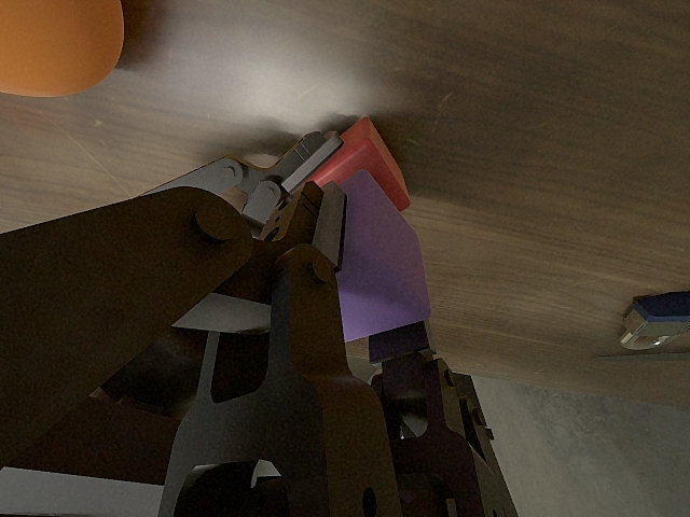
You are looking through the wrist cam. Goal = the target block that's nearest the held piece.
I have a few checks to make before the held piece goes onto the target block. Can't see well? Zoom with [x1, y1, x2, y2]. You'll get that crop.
[280, 30, 600, 350]
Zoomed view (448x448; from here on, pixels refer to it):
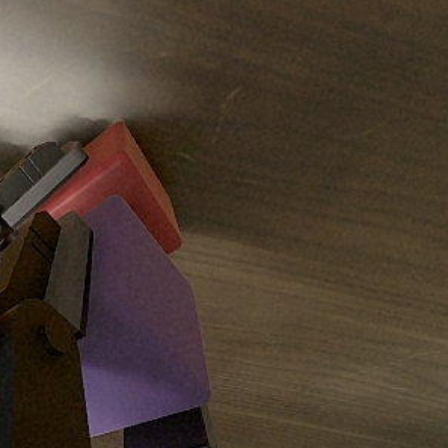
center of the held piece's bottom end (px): (104, 276)
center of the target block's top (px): (107, 236)
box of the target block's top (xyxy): [27, 151, 184, 297]
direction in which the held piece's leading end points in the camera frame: [0.09, -0.71, 0.69]
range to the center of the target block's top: 12.4 cm
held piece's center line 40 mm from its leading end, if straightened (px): (101, 378)
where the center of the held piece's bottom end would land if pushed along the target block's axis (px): (105, 242)

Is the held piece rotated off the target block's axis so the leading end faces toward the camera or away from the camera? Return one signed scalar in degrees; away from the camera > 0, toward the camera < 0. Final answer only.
-3

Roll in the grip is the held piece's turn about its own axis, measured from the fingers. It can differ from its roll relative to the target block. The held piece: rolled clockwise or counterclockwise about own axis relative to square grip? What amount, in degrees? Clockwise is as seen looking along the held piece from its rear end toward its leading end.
counterclockwise, 1°

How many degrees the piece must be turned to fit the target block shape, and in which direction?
2° clockwise

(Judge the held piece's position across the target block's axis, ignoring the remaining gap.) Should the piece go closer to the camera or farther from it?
Closer

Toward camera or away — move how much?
2.6 mm toward the camera.

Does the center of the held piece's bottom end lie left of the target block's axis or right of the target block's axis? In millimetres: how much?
left, 0.7 mm
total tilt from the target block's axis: 4°
